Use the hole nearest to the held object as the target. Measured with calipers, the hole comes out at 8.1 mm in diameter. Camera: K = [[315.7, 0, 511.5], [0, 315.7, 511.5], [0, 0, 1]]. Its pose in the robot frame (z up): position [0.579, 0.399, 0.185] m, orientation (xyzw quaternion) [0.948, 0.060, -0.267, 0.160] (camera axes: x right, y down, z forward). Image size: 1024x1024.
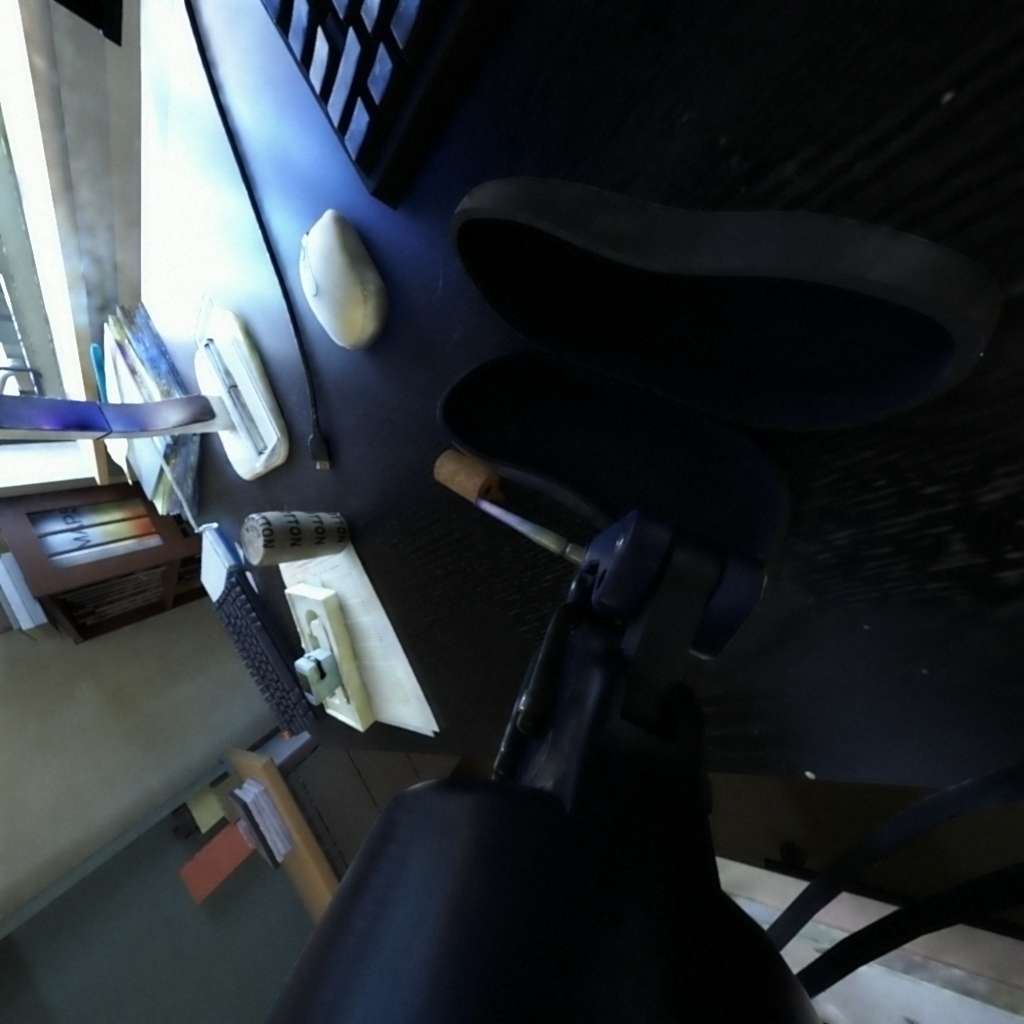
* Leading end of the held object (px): (477, 501)
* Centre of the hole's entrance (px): (488, 490)
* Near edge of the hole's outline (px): (485, 488)
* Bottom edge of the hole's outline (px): (484, 495)
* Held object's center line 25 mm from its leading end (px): (511, 519)
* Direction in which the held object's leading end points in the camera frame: [-0.84, -0.44, 0.31]
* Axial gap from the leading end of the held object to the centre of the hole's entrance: 1 mm
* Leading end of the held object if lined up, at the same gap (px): (489, 491)
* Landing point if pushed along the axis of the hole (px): (475, 500)

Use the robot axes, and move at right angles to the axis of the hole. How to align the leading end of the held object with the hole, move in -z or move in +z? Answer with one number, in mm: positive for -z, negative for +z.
+11

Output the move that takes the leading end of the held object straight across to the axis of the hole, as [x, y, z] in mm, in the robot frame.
[1.4, 4.2, -11.3]

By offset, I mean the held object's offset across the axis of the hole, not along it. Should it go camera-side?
No.

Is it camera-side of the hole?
Yes.

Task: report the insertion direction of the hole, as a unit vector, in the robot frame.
[-0.95, 0.31, 0.00]

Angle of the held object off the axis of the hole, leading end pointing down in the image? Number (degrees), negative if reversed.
+3

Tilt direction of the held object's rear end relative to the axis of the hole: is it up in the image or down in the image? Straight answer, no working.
Up

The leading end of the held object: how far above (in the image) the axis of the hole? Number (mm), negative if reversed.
-10

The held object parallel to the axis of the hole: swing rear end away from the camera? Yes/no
No

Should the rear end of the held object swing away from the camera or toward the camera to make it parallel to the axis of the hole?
Toward
